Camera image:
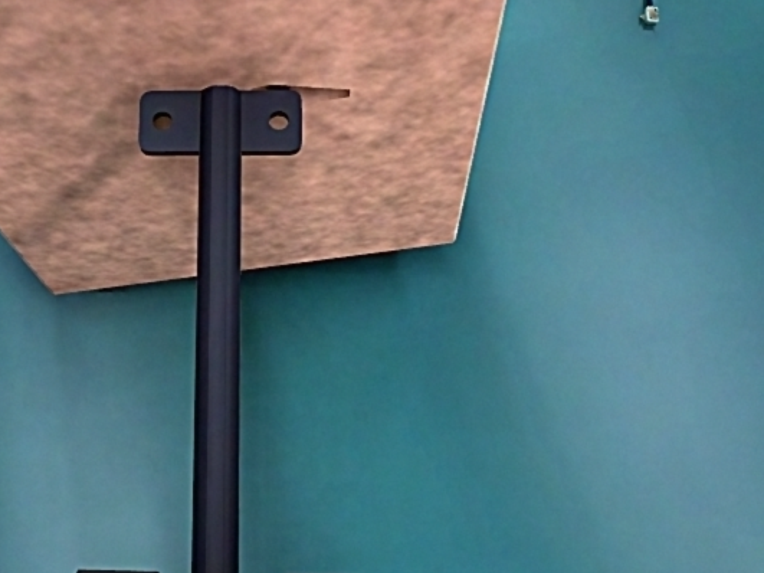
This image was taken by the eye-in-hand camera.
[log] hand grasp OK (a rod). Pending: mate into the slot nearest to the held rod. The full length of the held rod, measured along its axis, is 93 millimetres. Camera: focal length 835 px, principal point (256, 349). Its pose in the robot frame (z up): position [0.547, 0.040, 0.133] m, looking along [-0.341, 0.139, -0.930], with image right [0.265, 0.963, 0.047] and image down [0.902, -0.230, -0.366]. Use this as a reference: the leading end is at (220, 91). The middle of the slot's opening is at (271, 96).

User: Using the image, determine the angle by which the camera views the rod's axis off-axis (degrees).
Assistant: 61
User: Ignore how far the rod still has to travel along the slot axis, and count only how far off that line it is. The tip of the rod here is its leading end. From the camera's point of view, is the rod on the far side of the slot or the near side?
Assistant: The near side
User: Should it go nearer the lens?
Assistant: No
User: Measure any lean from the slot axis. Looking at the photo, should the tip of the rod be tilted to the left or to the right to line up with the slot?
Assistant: To the left.
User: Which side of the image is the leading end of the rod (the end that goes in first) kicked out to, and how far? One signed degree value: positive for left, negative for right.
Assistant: -5°
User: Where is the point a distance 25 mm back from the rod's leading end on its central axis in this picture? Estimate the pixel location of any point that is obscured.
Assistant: (218, 306)
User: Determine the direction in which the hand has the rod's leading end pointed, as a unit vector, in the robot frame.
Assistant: [-0.95, 0.26, 0.16]
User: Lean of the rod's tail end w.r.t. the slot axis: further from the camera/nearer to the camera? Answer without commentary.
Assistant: Further
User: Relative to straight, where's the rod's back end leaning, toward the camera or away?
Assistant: It's leaning away from the camera.
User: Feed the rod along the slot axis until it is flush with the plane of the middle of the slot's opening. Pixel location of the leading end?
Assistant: (218, 68)
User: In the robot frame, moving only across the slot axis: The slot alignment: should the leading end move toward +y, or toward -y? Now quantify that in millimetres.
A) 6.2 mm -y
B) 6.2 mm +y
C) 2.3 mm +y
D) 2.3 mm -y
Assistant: B
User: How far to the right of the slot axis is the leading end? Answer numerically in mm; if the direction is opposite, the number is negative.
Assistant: -5.8
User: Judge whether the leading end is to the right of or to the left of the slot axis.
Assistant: Left
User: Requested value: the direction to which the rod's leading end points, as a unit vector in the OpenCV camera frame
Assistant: [0.00, -0.98, 0.21]
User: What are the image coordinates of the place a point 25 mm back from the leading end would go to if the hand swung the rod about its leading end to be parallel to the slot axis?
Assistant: (237, 292)
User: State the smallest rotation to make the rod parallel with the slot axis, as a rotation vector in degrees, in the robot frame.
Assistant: [-2, -9, 4]
